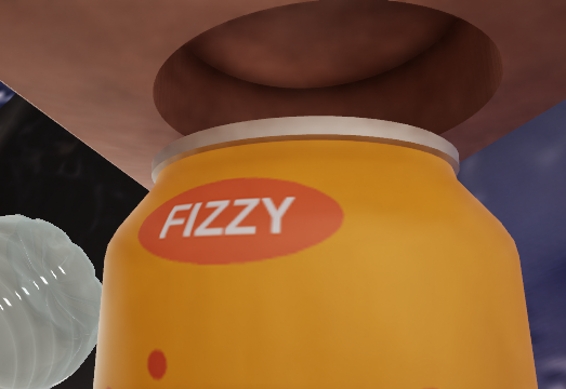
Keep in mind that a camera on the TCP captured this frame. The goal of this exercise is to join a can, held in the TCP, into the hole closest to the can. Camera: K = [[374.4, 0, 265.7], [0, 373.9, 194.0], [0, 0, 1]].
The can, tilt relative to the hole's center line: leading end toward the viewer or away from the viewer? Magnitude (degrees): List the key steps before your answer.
Leading end at x=299, y=173
30 mm back along its center line: x=303, y=339
If it were straight, that would be at x=303, y=340
The difference has a component of 0.2 px away from the viewer
At about 0.95 px/mm, that's 0.2 / 0.95 = 0.2 mm
Its back end leans asin(0.2 / 30) = 0° that way
Answer: 0°

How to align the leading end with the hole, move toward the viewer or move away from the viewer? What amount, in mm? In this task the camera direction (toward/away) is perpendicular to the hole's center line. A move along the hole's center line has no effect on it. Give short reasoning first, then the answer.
Leading end at x=299, y=173, hole at x=317, y=113
Gap along the axis ≈ 14.9 mm
Pushed straight in, it lands at x=298, y=101
Its miss has a component of 12.7 px toward the viewer
Scale that way ≈ 2.12 px/mm
Offset = 12.7 / 2.12 = 6.0 mm
Answer: 6.0 mm away

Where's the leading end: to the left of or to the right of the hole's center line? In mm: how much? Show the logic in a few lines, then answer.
Leading end at x=299, y=173, hole at x=317, y=113
Gap along the axis ≈ 14.9 mm
Pushed straight in, it lands at x=298, y=101
Its miss has a component of 19.0 px to the left
Scale that way ≈ 4.87 px/mm
Offset = 19.0 / 4.87 = 3.9 mm
Answer: 3.9 mm left
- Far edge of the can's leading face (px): x=303, y=200
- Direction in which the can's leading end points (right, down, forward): [0.00, -0.98, 0.21]
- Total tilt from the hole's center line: 0°
